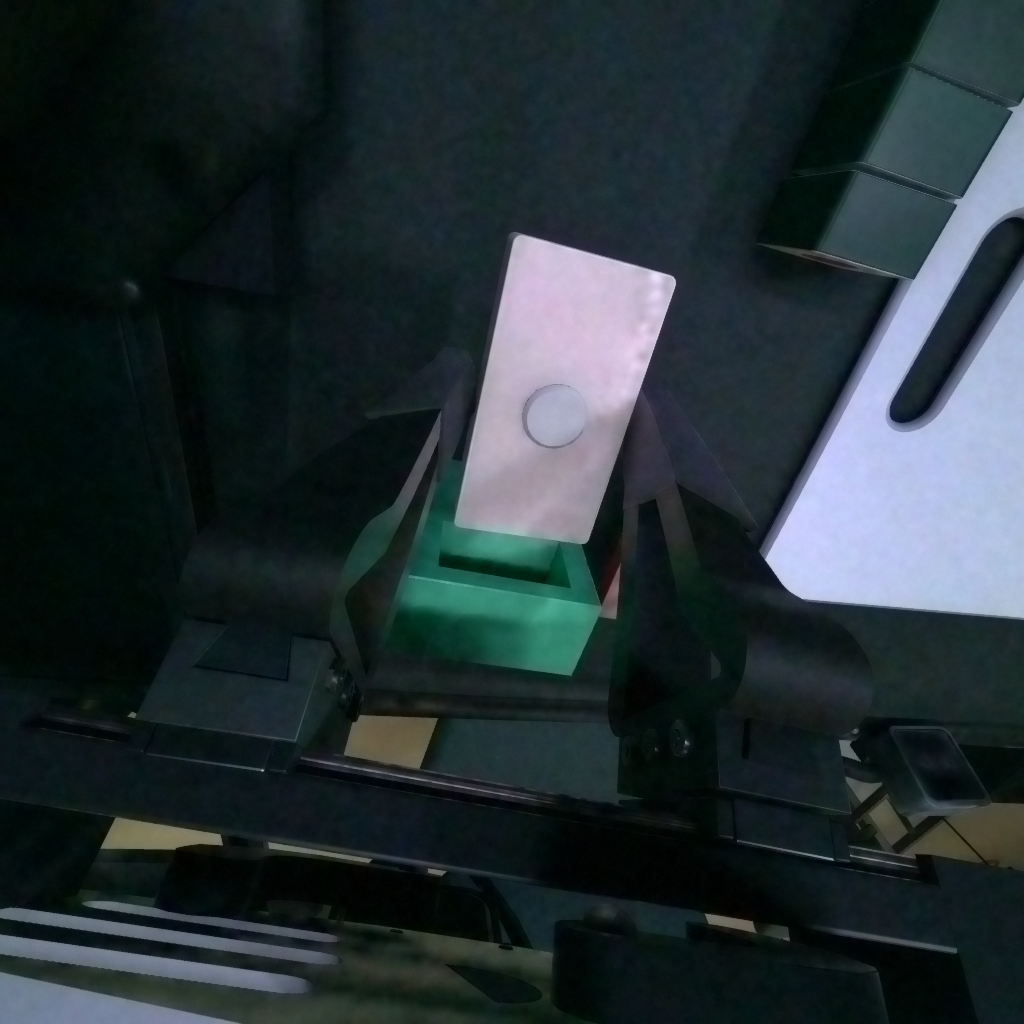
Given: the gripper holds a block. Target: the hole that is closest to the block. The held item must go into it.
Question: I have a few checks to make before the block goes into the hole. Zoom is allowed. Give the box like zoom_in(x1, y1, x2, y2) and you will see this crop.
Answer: zoom_in(120, 160, 680, 720)
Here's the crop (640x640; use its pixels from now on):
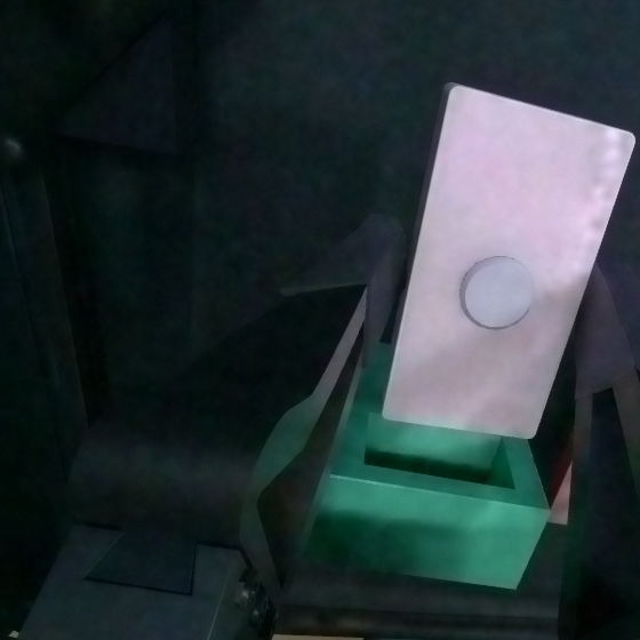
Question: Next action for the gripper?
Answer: Move the block 10.8 mm away from the viewer. Then push it straight in.
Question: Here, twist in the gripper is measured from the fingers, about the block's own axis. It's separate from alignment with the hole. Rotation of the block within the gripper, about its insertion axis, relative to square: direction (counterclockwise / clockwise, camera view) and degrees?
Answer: counterclockwise, 5°
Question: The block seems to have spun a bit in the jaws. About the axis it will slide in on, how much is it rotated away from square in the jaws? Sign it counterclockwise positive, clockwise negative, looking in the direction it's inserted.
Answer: 5°
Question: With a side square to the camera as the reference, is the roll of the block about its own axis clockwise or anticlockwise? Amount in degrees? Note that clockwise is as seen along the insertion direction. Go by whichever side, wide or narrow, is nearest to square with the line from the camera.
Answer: 12° anticlockwise
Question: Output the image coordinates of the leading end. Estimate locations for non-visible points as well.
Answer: (453, 408)
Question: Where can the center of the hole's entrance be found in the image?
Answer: (439, 449)
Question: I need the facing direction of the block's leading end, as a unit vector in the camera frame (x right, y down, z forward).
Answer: [-0.23, 0.84, 0.48]
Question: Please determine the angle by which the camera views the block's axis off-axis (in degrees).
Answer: 61
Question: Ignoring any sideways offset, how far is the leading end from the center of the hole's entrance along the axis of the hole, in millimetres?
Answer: 20.3 mm
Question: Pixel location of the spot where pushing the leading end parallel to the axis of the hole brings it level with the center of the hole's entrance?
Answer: (434, 470)
